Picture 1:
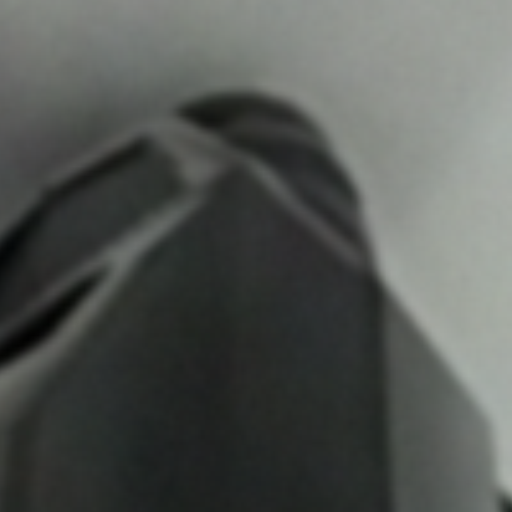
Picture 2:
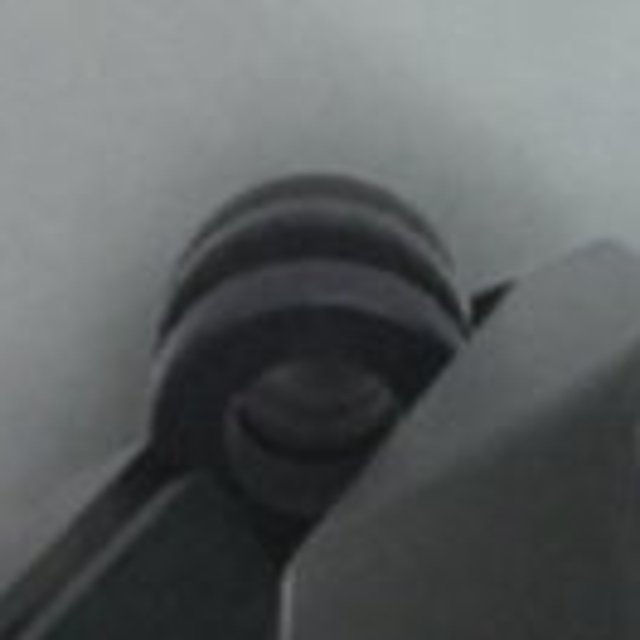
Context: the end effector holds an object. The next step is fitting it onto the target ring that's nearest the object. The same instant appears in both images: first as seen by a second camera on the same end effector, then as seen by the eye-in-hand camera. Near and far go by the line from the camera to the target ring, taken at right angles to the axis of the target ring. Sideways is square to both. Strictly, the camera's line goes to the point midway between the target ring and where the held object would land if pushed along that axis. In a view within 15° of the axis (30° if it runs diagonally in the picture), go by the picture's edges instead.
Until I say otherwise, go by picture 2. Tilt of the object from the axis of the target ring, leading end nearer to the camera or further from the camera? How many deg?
13 degrees nearer
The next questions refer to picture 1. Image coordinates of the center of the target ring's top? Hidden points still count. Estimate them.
[254, 241]
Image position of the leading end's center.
[263, 263]
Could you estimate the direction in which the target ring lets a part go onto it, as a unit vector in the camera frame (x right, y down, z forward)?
[-0.15, -0.34, 0.93]
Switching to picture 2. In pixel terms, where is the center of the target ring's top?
[314, 369]
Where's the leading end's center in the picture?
[315, 391]
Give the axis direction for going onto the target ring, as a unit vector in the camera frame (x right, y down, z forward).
[0.00, -0.20, 0.98]
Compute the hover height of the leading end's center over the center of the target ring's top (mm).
1.7
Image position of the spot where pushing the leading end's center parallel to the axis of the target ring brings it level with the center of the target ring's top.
[317, 369]
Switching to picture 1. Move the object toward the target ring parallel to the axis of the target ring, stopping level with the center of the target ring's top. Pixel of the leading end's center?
[254, 243]
